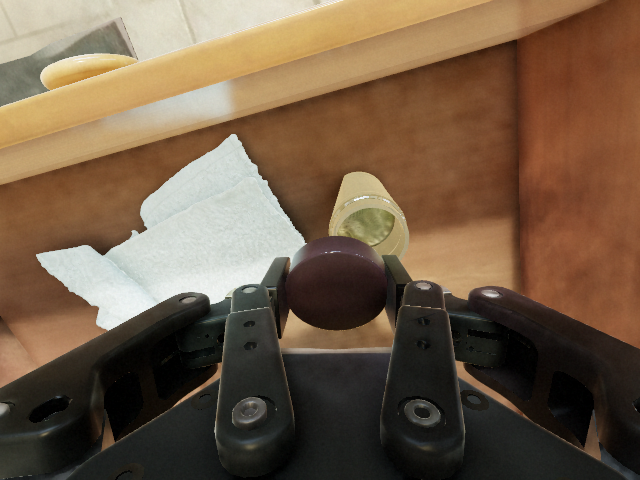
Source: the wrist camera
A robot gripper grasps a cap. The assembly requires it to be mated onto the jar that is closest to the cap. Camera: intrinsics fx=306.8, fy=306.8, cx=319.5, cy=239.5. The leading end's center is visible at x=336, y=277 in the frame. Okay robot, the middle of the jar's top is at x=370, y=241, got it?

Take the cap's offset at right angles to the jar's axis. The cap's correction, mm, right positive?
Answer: 18.2 mm
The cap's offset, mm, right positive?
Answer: -18.2 mm
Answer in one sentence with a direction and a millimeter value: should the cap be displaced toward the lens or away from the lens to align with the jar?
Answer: It should be displaced 7.0 mm toward the lens.
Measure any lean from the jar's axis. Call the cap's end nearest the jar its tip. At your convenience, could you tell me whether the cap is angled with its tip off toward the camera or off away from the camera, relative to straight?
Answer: Toward
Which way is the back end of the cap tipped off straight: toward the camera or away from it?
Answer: The back end is tipped away from the camera.
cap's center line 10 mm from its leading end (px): x=336, y=292
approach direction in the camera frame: [0.05, -0.36, 0.93]
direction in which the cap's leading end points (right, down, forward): [0.03, -0.53, 0.85]
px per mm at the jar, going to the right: 2.0
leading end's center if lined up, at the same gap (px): x=375, y=258
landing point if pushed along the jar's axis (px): x=336, y=258
